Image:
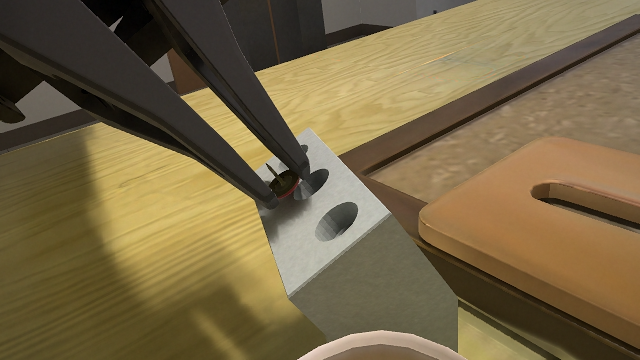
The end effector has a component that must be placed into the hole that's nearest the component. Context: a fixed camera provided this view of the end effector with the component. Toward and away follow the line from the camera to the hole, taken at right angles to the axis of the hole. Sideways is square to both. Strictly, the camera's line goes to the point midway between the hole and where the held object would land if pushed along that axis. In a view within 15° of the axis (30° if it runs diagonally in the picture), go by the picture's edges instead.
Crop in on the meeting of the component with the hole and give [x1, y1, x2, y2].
[230, 110, 370, 250]
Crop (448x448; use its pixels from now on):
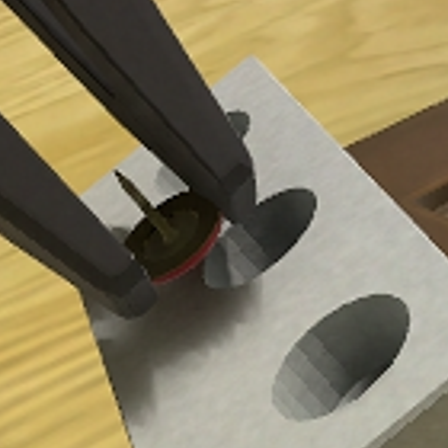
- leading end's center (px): (184, 252)
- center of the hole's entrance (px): (259, 237)
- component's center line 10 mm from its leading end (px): (119, 176)
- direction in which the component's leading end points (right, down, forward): [0.52, 0.66, 0.55]
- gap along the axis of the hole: 3.1 mm
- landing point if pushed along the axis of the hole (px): (205, 275)
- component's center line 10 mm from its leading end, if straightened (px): (113, 172)
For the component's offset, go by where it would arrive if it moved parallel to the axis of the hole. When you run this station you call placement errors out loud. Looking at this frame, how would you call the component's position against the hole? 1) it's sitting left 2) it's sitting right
1
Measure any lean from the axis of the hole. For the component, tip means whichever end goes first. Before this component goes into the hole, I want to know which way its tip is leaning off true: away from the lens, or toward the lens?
Away from the lens
